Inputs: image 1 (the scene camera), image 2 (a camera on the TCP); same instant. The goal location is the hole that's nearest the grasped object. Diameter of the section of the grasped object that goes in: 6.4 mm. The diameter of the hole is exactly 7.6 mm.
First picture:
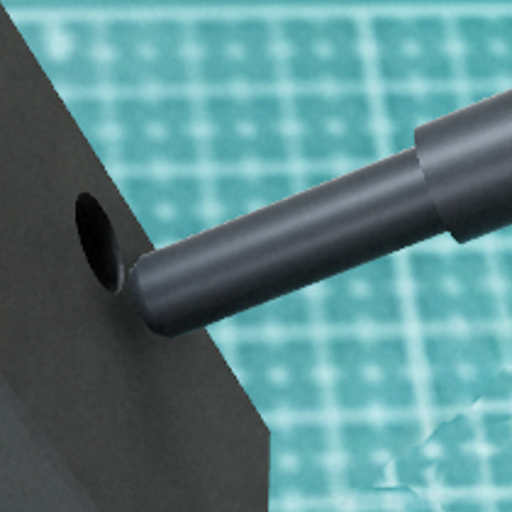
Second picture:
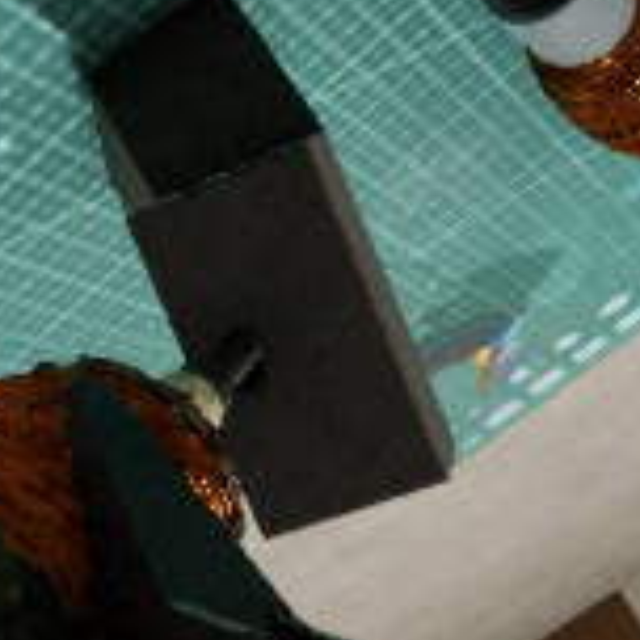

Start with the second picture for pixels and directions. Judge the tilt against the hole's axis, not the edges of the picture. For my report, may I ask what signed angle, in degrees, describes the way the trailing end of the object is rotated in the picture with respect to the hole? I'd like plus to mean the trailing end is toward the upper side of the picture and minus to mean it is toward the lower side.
-3°

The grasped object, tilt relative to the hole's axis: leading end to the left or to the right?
Right

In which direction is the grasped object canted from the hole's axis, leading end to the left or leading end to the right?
Right

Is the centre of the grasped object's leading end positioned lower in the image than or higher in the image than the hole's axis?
Higher

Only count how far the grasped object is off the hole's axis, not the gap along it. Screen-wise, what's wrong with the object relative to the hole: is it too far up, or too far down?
It's too far up on the screen.
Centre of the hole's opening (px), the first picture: (99, 242)
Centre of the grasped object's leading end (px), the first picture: (146, 301)
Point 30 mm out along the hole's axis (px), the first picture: (490, 110)
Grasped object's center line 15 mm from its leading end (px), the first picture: (335, 227)
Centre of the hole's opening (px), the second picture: (242, 370)
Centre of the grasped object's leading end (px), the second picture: (244, 343)
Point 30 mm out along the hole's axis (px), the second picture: (196, 426)
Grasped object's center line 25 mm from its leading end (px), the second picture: (198, 392)
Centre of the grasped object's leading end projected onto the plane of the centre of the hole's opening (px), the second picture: (246, 340)
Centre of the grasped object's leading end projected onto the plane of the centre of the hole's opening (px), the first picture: (125, 309)

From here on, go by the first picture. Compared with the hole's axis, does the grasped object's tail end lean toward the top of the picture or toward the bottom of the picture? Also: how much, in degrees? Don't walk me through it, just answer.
3 degrees up
